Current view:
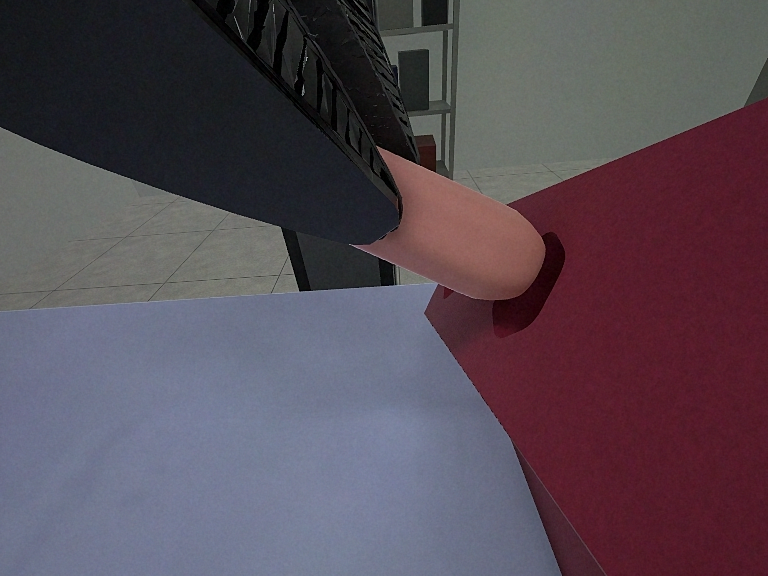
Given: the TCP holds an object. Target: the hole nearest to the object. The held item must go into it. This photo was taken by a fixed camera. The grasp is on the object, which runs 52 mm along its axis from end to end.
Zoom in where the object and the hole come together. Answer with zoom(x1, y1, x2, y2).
zoom(330, 150, 620, 440)
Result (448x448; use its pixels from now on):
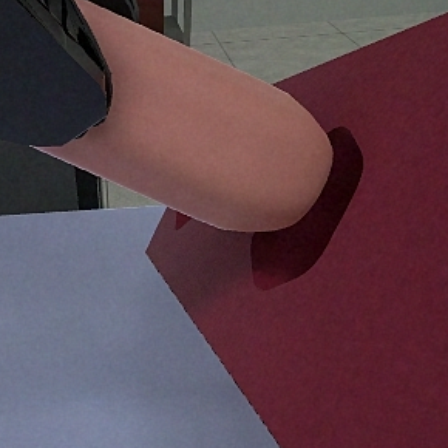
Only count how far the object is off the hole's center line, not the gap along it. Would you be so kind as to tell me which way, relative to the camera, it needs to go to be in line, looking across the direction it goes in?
Away from the camera
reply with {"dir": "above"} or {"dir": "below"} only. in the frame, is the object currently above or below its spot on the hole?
{"dir": "above"}
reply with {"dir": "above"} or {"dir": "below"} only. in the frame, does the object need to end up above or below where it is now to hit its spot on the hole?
{"dir": "below"}
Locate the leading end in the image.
(304, 185)
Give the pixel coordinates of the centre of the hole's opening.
(298, 209)
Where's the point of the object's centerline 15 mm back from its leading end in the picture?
(207, 141)
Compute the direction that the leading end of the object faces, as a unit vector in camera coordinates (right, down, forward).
[0.92, 0.40, 0.04]
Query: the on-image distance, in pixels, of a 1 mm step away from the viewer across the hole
2.8
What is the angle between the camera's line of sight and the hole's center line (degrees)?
67
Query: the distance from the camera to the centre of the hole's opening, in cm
8.2 cm
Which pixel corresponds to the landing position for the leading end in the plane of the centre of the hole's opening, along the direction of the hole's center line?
(315, 190)
